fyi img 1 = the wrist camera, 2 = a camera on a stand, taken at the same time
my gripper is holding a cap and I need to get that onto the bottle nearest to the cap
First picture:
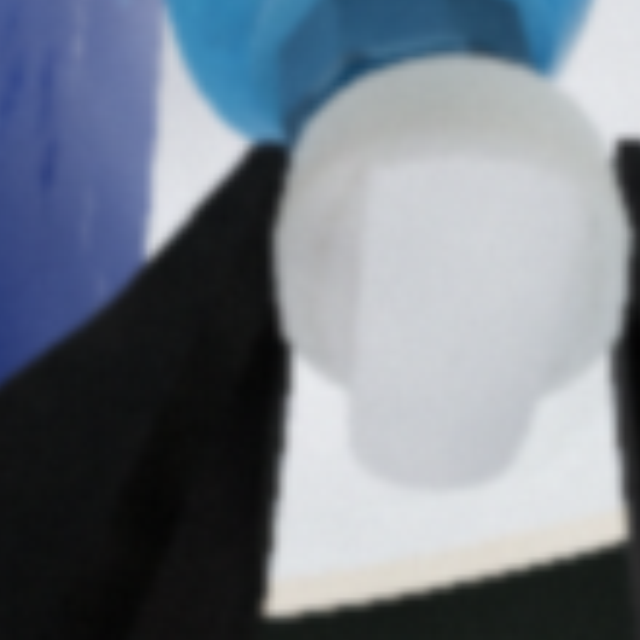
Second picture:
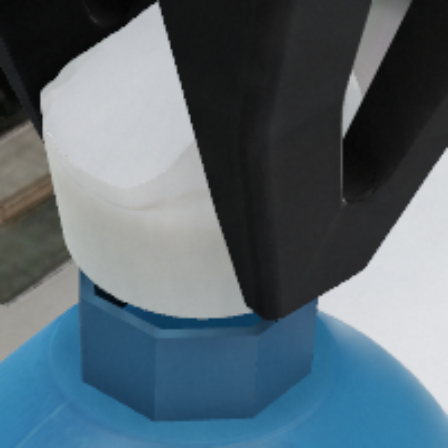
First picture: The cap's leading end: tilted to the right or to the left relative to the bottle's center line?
right
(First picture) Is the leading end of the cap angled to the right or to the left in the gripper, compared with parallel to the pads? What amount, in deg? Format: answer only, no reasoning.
0°
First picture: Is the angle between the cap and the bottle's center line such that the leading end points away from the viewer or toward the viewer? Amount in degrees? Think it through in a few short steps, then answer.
If it were straight, the cap would be seen about 49° from end-on
It's seen about 35° from end-on
Its rear end leans 49 - 35 = 14° toward the viewer, so its leading end points away from the viewer
Final answer: away, 14°
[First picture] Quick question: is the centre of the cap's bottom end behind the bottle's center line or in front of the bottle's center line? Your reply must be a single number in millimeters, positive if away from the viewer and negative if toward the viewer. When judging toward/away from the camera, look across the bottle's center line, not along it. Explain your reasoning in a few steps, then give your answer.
The first picture: leading end at [450, 198], bottle at [417, 136]
The second picture: leading end at [208, 205], bottle at [196, 267]
Let g be the gap along the axis, d the offset away from the first picture's camera, and s the offset to the right in the first picture
s ≈ 2.1 mm
In the first picture it looks 6.5 mm out along the axis: 0.72 g + 0.7 d - 0.01 s = 6.5
In the second picture it looks 1.1 mm across the axis (right is positive): 0.64 d - 0.77 s = 1.1
Solving: g = 4.9 mm, d = 4.2 mm
Final answer: 4.2
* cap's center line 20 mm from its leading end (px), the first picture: [452, 334]
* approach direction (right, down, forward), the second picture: [-0.04, 0.83, 0.55]
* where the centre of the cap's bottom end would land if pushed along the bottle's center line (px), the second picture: [207, 244]
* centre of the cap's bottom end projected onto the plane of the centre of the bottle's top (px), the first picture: [443, 161]
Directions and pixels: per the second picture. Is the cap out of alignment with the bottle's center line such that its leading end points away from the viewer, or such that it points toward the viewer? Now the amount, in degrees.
away, 15°
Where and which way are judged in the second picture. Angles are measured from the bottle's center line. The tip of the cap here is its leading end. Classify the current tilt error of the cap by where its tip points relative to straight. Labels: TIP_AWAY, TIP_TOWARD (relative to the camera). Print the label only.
TIP_AWAY
